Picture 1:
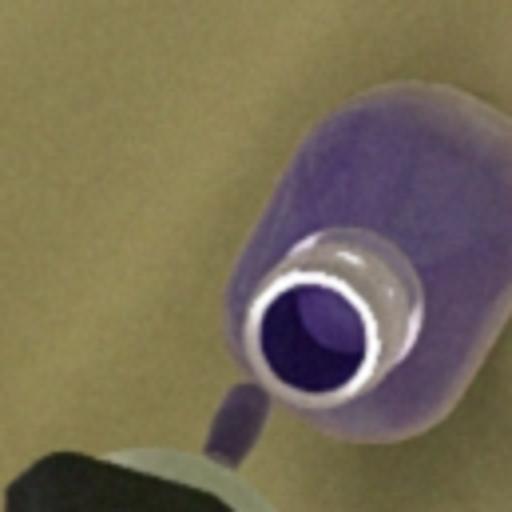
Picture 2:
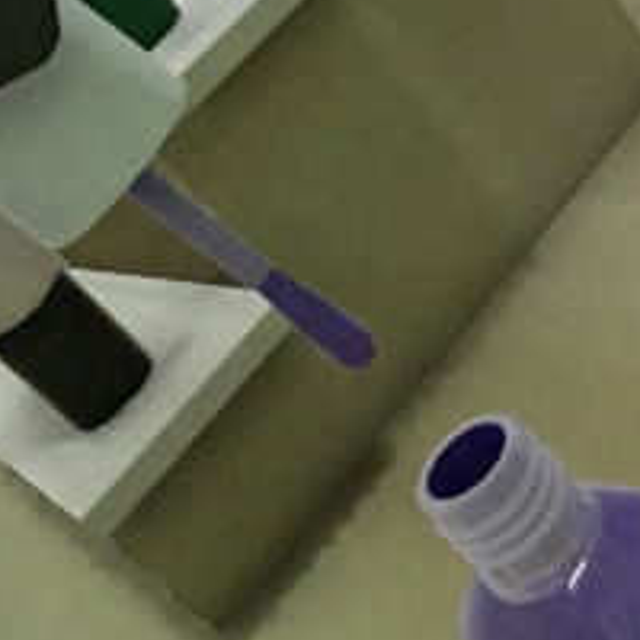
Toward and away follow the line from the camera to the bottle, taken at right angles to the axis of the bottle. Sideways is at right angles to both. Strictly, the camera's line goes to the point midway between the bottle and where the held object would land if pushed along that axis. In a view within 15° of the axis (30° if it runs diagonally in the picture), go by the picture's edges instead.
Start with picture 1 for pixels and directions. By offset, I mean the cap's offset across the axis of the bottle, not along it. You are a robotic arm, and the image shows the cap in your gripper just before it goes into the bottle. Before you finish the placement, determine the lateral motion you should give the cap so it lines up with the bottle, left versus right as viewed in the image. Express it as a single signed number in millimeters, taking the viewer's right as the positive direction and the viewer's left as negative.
+1.3 mm

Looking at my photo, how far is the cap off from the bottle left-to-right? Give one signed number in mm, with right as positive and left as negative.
-1.3 mm

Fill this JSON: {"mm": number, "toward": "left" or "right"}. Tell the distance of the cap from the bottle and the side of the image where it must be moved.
{"mm": 1.3, "toward": "right"}

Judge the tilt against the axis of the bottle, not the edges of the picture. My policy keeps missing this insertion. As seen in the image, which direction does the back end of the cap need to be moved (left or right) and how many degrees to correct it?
Left, 5 degrees

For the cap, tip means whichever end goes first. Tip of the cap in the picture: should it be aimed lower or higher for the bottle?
lower

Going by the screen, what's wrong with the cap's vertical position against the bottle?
It's low
